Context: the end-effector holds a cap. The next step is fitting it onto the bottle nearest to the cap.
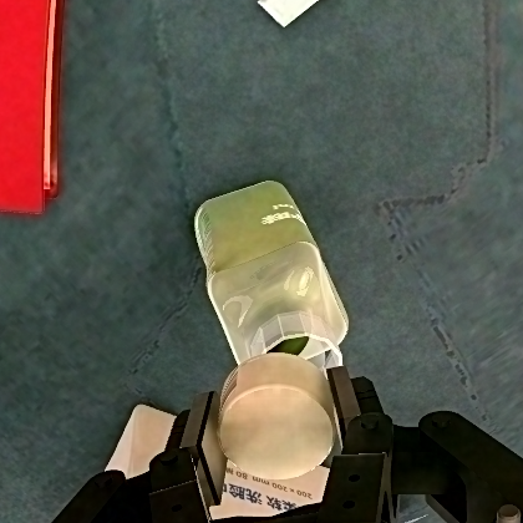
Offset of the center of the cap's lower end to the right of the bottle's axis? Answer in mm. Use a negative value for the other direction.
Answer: -10.0
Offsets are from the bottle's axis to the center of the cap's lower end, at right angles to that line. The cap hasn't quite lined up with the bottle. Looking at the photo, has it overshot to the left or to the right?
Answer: It has overshot to the left.
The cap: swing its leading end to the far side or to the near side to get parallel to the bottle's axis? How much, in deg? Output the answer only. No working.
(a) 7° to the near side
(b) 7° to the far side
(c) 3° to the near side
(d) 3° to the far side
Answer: a
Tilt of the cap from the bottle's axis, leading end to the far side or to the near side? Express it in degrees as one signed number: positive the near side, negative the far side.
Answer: -7
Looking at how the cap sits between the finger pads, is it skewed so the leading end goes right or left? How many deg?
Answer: right, 2°
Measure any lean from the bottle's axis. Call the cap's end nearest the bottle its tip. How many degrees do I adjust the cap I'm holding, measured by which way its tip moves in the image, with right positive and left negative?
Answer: -6°
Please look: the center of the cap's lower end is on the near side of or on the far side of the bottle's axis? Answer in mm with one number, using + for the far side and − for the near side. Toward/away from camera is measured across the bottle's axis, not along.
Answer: 0.7
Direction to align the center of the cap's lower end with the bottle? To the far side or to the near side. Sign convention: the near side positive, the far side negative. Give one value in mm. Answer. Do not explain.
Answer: 0.7
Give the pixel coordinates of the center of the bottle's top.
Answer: [299, 372]
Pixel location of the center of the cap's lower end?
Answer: [276, 402]
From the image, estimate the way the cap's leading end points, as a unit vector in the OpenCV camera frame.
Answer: [0.04, -0.49, 0.87]
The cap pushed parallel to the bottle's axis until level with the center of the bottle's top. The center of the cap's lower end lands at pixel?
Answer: [272, 379]
